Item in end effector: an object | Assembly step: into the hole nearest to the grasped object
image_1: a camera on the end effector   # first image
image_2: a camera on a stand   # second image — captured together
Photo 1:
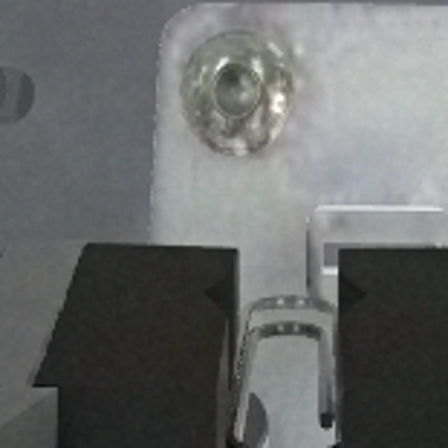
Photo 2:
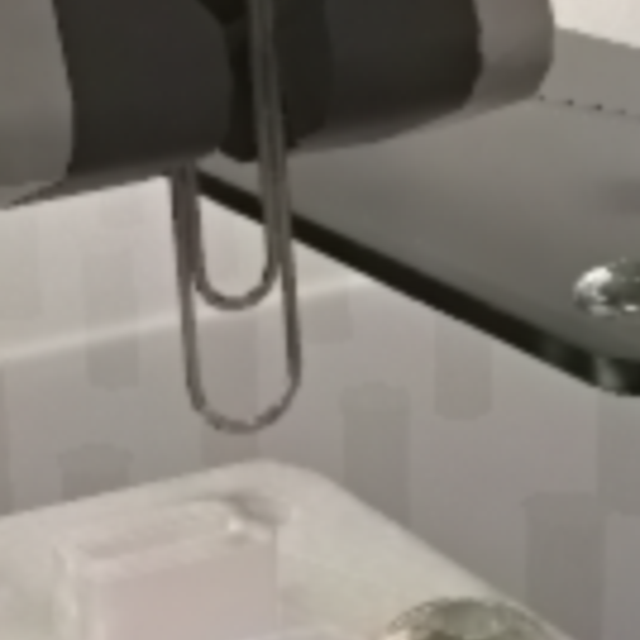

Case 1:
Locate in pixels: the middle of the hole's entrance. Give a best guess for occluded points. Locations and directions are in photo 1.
(383, 259)
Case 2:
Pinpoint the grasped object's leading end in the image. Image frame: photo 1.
(292, 301)
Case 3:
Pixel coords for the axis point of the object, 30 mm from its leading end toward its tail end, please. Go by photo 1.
(280, 434)
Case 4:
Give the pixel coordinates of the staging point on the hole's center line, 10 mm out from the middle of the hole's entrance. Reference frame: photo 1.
(390, 271)
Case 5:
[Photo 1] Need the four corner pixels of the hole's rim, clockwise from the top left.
(323, 242), (442, 243), (443, 276), (323, 275)
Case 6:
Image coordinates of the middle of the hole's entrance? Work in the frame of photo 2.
(163, 535)
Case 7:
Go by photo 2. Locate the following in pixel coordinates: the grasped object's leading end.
(249, 433)
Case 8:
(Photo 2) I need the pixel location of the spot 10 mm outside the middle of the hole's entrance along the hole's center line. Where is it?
(155, 377)
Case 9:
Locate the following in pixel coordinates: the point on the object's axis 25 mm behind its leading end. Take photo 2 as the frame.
(216, 21)
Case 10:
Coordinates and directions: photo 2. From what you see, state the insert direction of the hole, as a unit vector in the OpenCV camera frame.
[0.08, 0.95, 0.31]
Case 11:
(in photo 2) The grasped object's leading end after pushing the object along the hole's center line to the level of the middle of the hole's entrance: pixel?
(251, 494)
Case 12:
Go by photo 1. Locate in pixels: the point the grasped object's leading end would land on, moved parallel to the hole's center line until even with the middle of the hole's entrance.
(293, 295)
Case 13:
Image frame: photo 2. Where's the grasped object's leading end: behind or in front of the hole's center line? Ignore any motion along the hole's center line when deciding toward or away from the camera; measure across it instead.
behind
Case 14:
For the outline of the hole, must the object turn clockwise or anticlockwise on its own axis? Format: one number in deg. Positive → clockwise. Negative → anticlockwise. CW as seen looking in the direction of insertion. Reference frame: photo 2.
0
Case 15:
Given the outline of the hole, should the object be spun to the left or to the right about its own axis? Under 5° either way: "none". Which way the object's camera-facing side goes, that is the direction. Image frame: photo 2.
none
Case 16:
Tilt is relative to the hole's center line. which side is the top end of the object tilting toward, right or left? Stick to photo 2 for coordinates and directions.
left
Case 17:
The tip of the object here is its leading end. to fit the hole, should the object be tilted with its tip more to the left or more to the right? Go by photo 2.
left
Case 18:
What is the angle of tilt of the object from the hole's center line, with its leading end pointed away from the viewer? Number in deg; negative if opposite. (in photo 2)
-6
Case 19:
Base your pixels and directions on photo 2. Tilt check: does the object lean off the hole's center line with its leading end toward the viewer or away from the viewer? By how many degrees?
toward, 6°
